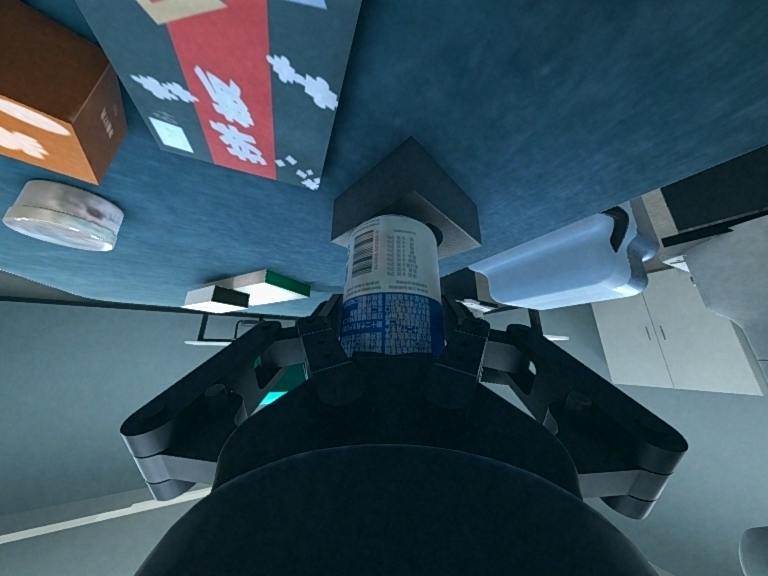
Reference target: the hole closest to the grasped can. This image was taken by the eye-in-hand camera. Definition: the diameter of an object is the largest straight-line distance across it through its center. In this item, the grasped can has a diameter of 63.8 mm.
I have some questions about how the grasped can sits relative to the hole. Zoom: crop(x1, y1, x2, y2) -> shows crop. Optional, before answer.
crop(210, 90, 540, 420)
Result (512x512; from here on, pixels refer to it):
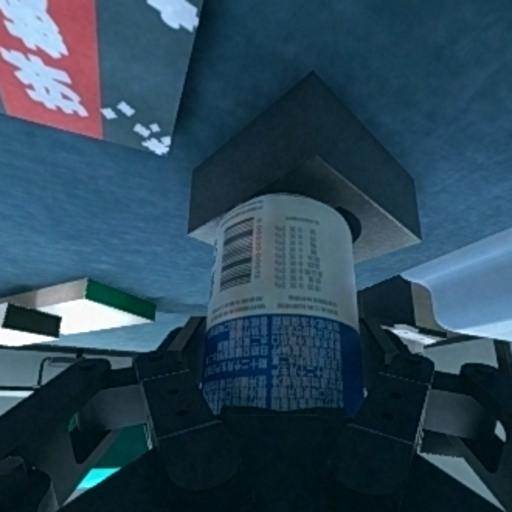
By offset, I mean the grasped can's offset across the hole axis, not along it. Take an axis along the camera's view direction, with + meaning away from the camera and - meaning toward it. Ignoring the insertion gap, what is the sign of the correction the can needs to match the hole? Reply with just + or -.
+
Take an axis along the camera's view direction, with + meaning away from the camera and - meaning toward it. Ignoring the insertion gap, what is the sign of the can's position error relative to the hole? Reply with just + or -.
-
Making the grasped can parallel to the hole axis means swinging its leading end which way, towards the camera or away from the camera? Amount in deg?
6 degrees towards
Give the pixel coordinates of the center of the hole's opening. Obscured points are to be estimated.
x=301, y=235
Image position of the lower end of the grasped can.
x=282, y=226
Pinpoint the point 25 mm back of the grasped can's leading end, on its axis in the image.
x=282, y=272
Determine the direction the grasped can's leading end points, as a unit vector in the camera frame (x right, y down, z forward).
[0.02, -0.93, 0.38]
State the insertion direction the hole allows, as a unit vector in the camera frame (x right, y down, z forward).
[0.00, -0.96, 0.29]
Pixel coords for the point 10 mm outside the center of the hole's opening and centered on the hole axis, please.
x=302, y=251
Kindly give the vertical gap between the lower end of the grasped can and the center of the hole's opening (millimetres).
10.6
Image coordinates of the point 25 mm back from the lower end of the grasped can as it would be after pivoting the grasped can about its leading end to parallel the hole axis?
x=283, y=274
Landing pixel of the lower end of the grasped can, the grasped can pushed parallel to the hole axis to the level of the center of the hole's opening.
x=282, y=207
